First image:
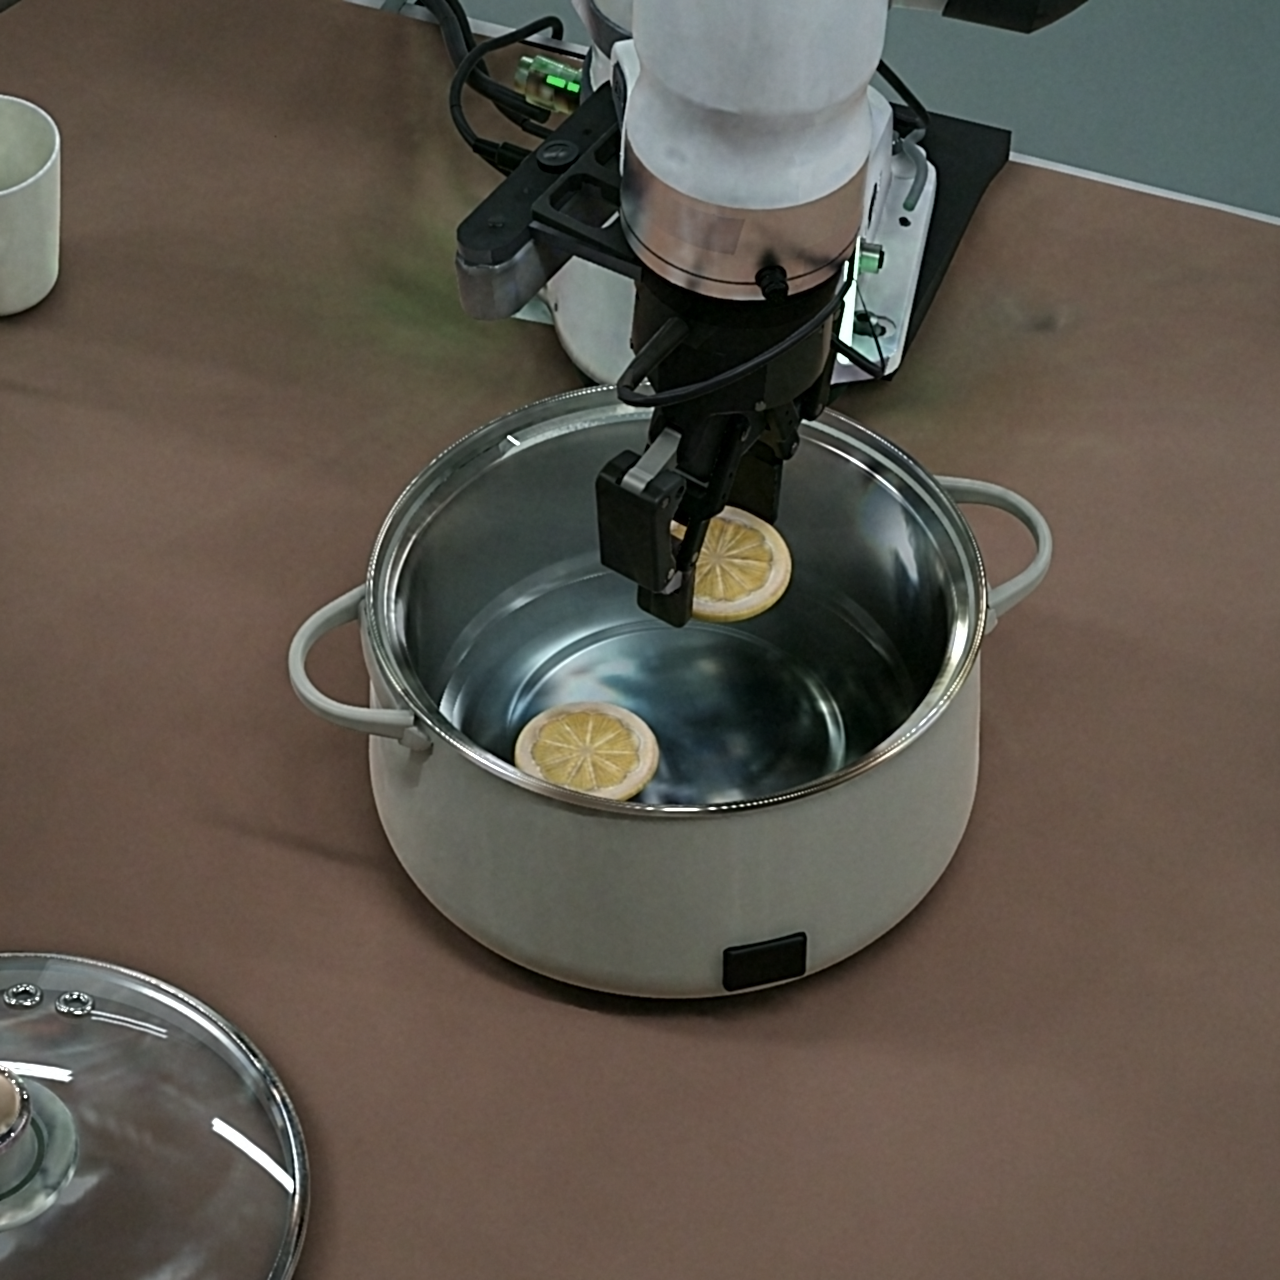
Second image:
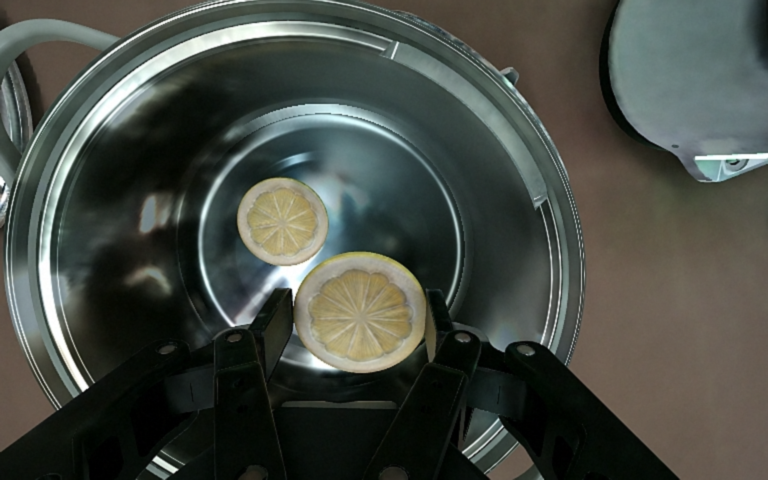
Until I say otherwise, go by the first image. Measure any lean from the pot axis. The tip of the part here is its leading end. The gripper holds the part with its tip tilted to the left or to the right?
The tip is tilted to the left.
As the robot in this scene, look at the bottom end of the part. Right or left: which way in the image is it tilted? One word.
left
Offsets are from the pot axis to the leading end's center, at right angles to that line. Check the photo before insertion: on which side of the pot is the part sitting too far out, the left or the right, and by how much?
The right, 15.1 mm
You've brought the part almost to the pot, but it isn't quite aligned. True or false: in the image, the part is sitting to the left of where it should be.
False
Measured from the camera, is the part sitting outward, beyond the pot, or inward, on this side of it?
Outward
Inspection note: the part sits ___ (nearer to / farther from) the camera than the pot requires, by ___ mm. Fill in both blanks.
Farther from, 18.5 mm
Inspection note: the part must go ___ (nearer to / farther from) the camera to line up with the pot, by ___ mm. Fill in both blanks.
Nearer to, 18.5 mm
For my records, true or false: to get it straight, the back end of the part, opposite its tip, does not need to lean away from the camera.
False
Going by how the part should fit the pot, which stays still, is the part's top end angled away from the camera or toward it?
The top end is angled 4 degrees toward the camera.
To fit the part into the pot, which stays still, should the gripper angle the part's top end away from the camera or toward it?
Angle the top end 4 degrees away from the camera.
